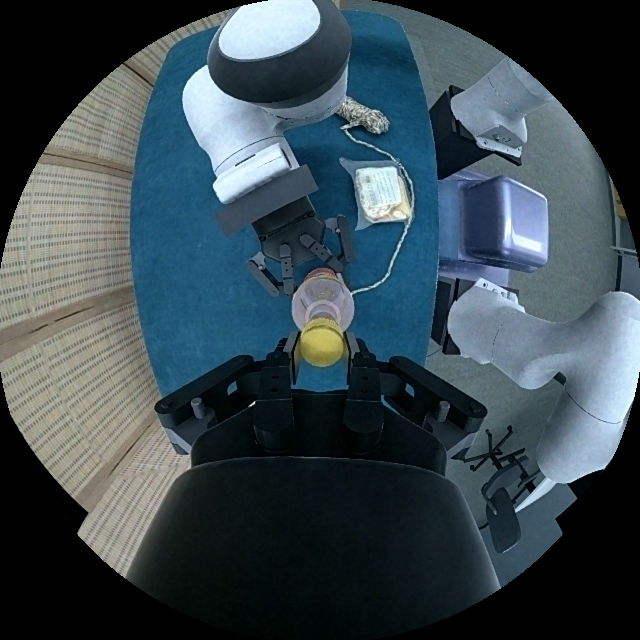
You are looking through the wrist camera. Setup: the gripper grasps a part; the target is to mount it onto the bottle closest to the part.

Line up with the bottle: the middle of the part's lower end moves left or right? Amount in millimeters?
Right, 0.5 mm

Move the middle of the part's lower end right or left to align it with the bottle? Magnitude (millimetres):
Right, 0.5 mm

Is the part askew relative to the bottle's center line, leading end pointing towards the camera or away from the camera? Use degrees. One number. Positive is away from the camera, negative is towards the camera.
0

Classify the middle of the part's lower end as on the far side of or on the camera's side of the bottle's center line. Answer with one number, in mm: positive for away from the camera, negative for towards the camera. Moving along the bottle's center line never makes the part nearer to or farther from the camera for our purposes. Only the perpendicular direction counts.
+2.3

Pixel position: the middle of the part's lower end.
(322, 336)

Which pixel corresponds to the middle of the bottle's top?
(323, 324)

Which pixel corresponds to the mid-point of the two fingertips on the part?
(321, 347)

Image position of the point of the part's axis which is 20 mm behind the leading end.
(321, 347)

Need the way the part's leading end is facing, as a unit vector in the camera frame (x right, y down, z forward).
[0.01, -0.30, 0.95]

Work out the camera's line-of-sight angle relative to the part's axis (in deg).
21°

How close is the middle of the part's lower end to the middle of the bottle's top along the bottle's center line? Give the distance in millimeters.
Hard to tell at this size: roughly 11 to 30 mm. A closer look would settle it.

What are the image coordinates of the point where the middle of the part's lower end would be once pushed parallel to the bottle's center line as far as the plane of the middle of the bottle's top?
(322, 327)

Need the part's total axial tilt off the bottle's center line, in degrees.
0°
